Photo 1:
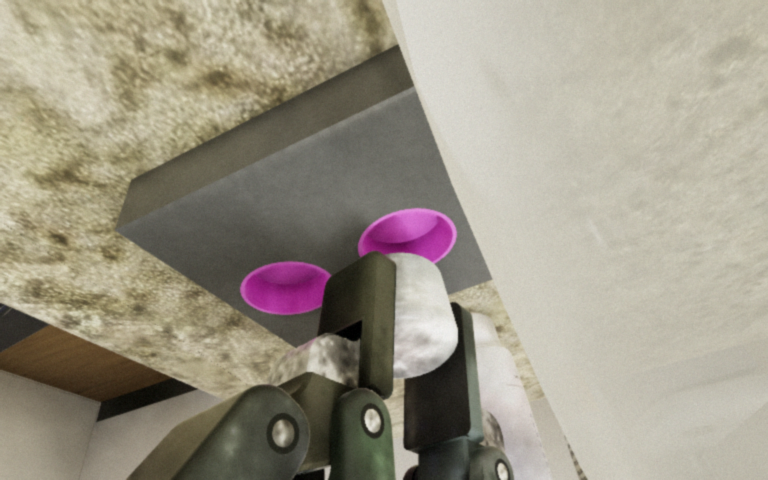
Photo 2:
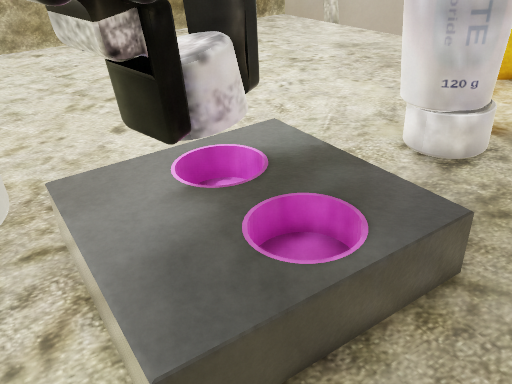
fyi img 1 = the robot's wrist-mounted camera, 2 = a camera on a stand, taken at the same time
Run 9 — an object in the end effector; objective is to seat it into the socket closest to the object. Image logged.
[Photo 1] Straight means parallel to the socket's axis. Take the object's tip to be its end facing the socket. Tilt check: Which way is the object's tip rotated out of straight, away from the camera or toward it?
The tip is rotated 11° away from the camera.

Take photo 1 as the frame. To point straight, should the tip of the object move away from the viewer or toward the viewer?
toward

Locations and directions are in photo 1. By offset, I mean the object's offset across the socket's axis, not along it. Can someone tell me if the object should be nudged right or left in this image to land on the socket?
It should be nudged right.

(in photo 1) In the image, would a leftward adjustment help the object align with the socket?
No

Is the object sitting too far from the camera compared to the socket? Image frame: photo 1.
No
